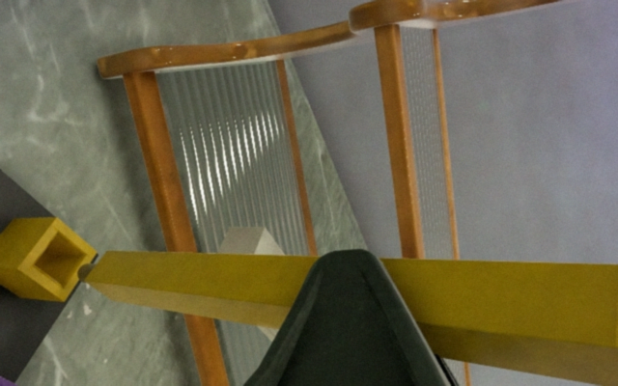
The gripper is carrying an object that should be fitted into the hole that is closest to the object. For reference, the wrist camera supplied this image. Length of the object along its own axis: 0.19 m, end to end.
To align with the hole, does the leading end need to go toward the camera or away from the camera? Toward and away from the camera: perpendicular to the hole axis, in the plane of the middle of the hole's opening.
Toward
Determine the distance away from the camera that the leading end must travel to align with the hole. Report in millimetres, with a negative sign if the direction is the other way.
-2.9
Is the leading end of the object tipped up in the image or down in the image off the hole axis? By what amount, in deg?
Up, 1 degree
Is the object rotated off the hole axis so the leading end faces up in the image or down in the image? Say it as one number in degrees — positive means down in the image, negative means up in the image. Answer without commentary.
-1
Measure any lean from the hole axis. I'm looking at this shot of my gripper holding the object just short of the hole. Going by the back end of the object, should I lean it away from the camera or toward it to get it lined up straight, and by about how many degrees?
Away from the camera, 14°
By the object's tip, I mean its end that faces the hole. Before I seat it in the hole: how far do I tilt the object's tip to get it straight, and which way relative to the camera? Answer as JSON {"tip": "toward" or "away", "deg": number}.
{"tip": "toward", "deg": 14}
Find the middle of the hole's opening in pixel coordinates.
(60, 259)
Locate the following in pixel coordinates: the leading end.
(84, 272)
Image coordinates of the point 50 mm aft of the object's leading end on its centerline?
(148, 279)
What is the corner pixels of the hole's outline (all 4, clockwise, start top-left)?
(58, 231), (85, 254), (63, 287), (33, 265)
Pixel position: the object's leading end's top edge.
(85, 264)
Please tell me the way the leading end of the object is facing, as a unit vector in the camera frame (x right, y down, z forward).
[-0.76, 0.07, 0.65]
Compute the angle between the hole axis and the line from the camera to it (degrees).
35 degrees
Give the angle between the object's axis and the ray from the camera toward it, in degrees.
24 degrees
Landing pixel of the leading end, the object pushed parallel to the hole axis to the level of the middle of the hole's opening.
(65, 271)
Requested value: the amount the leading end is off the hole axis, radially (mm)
5.8 mm
